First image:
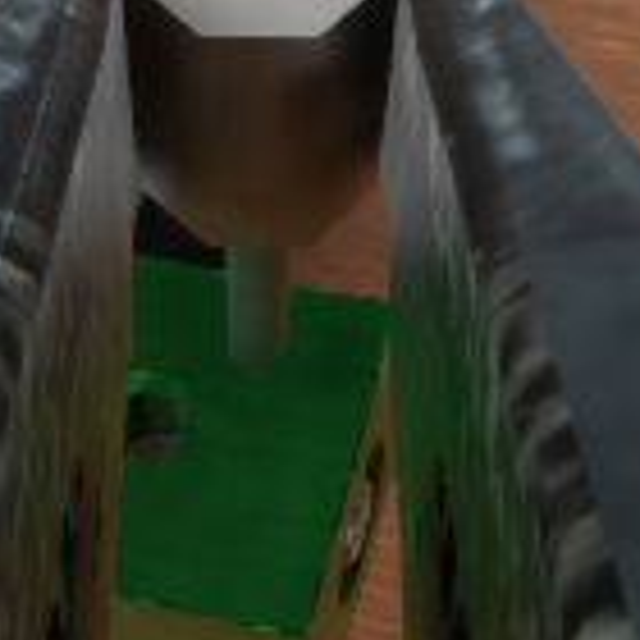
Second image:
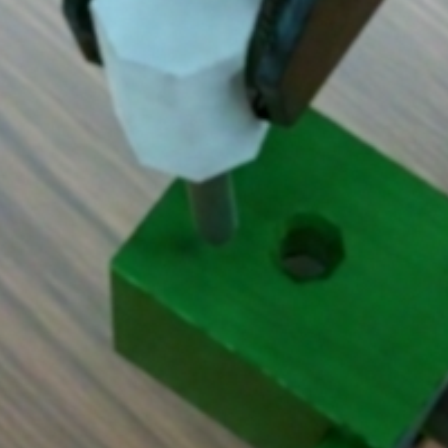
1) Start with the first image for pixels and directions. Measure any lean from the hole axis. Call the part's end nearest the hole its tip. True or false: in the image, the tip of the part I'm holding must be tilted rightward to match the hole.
True
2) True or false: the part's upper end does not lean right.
false
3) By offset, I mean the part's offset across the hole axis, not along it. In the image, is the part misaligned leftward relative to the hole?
No
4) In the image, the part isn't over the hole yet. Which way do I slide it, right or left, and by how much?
Left, 9.3 mm
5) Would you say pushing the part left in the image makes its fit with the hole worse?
No
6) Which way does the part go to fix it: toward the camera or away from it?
Toward the camera, 1.0 mm.
